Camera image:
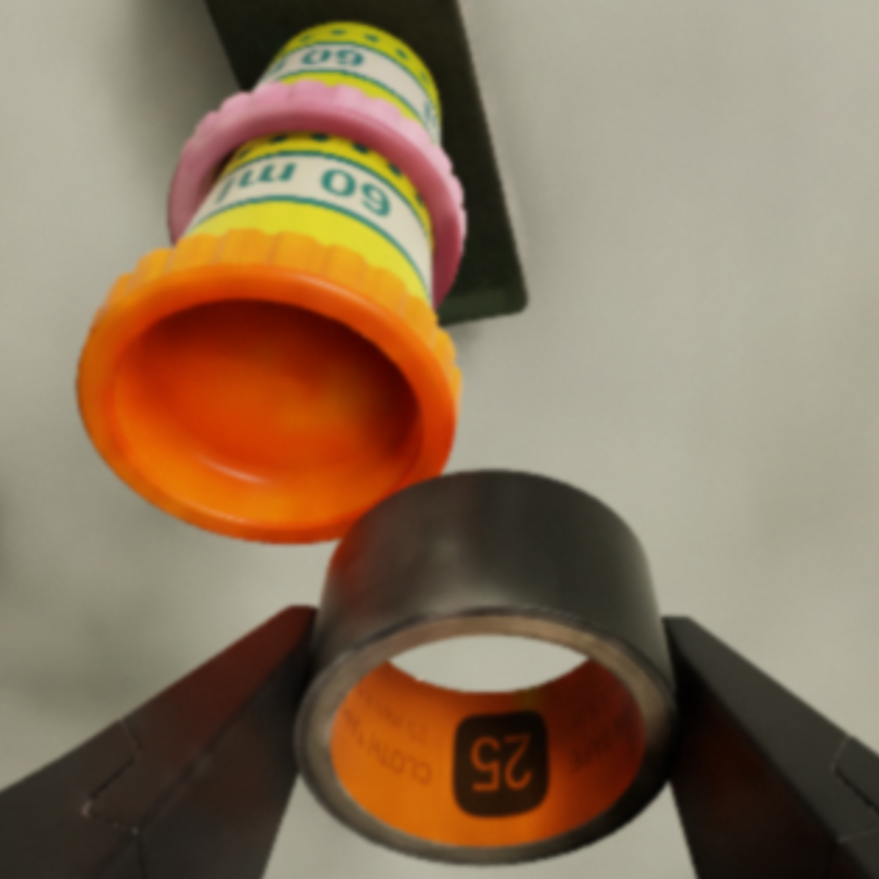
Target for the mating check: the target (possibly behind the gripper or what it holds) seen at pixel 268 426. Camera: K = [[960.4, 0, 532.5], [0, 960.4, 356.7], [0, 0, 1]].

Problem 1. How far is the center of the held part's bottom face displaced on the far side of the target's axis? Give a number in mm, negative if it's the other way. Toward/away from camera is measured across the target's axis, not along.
19.1
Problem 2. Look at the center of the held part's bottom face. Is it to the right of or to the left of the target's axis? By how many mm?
32.7 mm right
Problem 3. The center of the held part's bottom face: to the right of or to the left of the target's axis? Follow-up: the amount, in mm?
32.7 mm right
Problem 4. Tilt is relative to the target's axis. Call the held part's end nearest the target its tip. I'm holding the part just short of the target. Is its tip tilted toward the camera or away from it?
Away from the camera.
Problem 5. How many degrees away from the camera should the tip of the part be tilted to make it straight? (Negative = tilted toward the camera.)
-9°
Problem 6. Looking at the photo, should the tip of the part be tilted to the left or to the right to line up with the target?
To the left.
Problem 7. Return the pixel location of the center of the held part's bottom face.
(488, 599)
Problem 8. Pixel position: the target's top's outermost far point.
(266, 548)
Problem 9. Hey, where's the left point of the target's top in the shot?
(73, 404)
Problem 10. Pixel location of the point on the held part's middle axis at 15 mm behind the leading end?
(486, 681)
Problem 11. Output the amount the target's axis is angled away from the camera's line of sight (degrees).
44
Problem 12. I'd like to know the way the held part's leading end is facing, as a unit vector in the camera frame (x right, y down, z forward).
[-0.02, -0.49, 0.87]
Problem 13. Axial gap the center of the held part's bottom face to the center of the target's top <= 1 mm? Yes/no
no
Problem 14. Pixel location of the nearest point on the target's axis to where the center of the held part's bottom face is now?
(253, 481)
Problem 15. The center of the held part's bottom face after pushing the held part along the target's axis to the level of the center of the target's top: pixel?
(489, 542)
